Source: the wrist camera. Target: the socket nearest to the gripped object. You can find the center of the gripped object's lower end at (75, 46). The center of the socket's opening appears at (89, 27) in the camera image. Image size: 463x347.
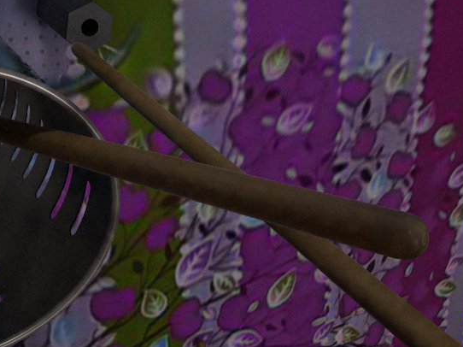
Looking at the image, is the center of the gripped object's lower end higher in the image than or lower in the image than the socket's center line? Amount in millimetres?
1 mm lower
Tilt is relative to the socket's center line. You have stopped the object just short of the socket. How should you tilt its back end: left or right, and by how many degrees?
Left, 6°
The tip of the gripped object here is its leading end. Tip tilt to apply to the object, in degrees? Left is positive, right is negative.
-6°
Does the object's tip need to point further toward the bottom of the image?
Yes
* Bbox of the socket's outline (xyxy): [81, 18, 98, 36]
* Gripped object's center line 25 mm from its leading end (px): (108, 74)
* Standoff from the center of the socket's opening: 15 mm
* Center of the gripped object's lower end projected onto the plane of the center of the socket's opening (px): (61, 35)
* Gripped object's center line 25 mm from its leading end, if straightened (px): (100, 68)
